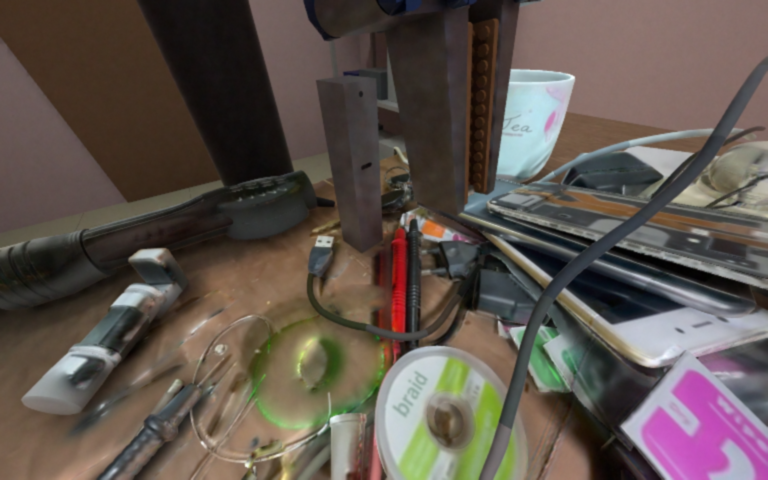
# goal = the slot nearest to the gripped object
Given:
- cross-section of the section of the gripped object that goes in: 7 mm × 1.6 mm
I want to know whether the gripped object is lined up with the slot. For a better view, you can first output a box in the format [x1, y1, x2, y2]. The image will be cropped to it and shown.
[320, 120, 420, 220]
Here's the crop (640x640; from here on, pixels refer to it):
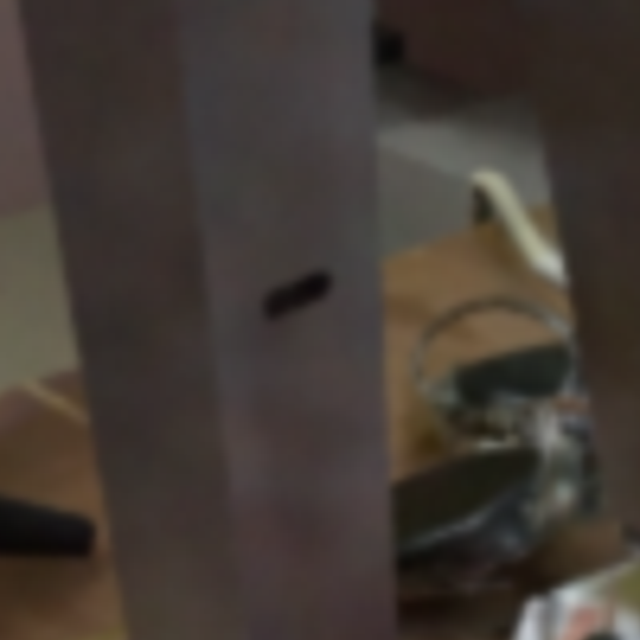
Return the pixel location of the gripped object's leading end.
(577, 397)
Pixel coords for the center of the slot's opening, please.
(298, 294)
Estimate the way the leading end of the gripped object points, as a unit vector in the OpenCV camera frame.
[-0.67, -0.25, 0.70]
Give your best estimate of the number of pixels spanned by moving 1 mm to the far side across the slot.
8.2
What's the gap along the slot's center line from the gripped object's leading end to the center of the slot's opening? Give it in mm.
34 mm
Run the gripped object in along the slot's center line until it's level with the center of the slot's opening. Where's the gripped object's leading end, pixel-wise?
(279, 277)
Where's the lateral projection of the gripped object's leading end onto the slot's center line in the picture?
(593, 414)
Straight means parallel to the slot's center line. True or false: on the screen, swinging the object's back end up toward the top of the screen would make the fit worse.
True
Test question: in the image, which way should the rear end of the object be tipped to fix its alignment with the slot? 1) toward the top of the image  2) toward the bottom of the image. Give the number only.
2
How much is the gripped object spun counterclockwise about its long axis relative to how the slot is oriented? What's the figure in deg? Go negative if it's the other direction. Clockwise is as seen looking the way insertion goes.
-9
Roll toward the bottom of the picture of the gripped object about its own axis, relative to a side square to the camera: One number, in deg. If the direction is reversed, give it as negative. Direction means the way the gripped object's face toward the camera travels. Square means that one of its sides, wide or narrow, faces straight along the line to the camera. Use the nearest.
+15
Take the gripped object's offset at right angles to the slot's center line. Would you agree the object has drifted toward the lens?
Yes
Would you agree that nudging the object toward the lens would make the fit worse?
Yes
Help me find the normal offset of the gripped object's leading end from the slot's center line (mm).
3 mm
